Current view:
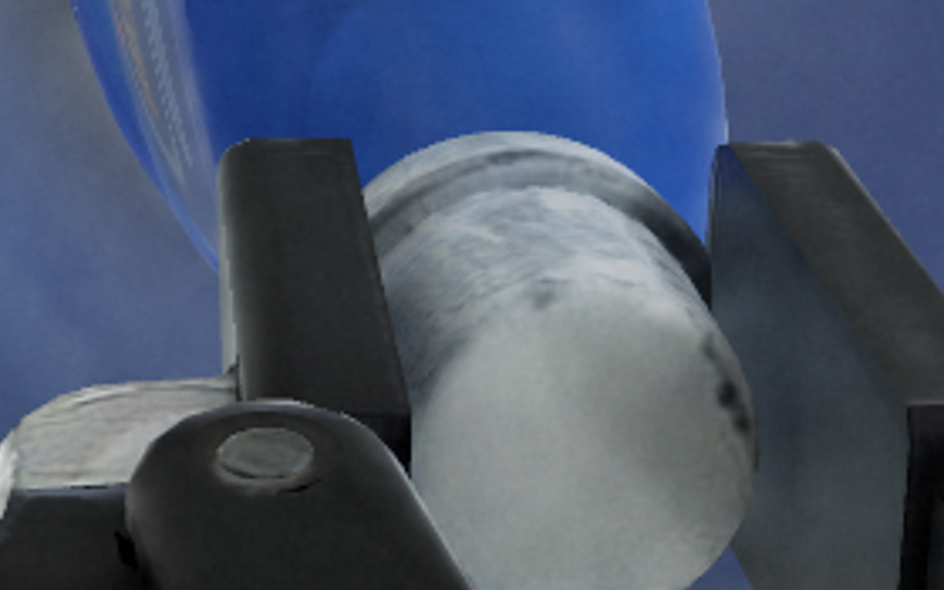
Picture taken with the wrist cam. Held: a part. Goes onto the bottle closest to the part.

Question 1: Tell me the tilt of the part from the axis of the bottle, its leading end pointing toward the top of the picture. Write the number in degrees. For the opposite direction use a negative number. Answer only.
-3
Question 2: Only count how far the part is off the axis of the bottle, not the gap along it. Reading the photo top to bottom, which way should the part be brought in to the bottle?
Toward the top
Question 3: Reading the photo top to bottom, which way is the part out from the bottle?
Toward the bottom
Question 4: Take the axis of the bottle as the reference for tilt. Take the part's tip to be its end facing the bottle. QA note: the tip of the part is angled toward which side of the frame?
Right
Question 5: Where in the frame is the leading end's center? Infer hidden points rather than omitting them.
[501, 334]
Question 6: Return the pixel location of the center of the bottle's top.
[518, 199]
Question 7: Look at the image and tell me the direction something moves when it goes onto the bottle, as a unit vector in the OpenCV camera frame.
[-0.08, -0.18, 0.98]
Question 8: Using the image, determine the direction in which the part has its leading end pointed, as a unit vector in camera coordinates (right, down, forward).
[-0.05, -0.13, 0.99]
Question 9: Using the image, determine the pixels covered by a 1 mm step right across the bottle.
14.0
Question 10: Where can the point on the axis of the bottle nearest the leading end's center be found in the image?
[618, 321]
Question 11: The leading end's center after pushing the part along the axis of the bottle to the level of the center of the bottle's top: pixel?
[417, 210]
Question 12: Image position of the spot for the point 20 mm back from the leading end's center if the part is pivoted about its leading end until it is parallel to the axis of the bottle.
[578, 448]
